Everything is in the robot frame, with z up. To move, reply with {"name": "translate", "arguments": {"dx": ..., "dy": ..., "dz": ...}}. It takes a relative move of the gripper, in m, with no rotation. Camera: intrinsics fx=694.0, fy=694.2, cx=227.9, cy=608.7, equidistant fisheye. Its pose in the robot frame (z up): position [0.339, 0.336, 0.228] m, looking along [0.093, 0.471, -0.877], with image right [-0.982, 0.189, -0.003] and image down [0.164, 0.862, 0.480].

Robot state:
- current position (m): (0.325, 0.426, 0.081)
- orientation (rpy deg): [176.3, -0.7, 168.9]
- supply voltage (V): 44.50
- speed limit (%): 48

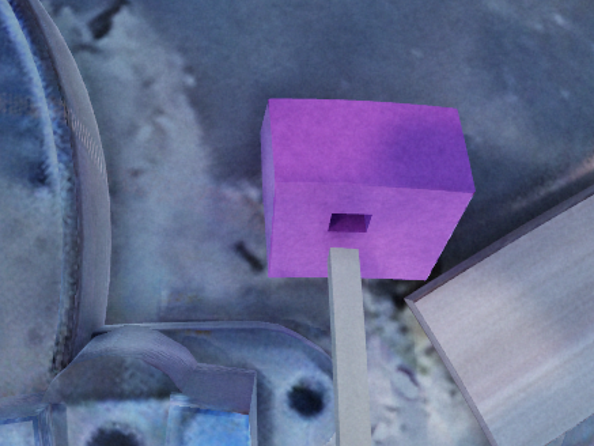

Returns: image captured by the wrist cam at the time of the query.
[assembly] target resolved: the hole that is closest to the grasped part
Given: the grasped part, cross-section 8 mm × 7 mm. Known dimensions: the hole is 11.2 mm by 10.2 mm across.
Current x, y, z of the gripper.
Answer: (0.325, 0.426, 0.081)
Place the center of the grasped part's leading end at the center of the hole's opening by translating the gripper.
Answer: {"name": "translate", "arguments": {"dx": -0.003, "dy": -0.009, "dz": 0.003}}
